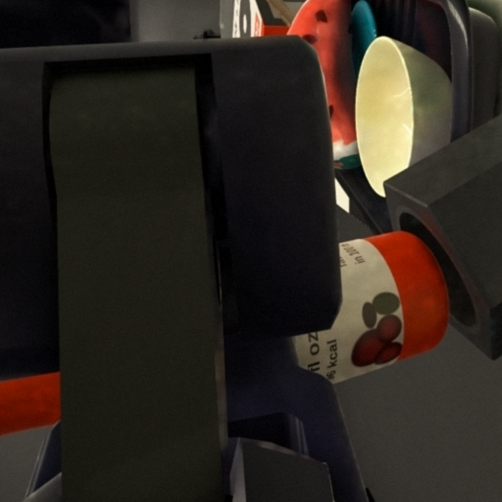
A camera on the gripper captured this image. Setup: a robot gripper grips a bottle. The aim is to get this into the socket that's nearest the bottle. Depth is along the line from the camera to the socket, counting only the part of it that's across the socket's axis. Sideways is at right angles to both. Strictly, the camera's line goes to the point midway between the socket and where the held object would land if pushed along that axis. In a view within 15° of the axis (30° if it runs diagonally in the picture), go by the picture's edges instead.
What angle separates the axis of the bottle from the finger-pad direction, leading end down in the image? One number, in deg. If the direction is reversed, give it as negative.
0
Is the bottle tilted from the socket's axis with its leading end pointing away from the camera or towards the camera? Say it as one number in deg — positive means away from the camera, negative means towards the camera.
18
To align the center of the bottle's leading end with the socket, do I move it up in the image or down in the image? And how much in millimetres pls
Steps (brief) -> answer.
Leading end at [420, 287], socket at [435, 269]
Gap along the axis ≈ 6.2 mm
Pushed straight in, it lands at [439, 275]
Its miss has a component of 6.9 px down in the image
Scale that way ≈ 3.78 px/mm
Offset = 6.9 / 3.78 = 1.8 mm
Final answer: Up, 1.8 mm
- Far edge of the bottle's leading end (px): [396, 297]
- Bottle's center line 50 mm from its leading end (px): [237, 337]
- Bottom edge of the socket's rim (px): [472, 327]
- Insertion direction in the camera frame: [0.84, -0.47, 0.26]
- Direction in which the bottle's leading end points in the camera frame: [0.88, -0.13, 0.46]
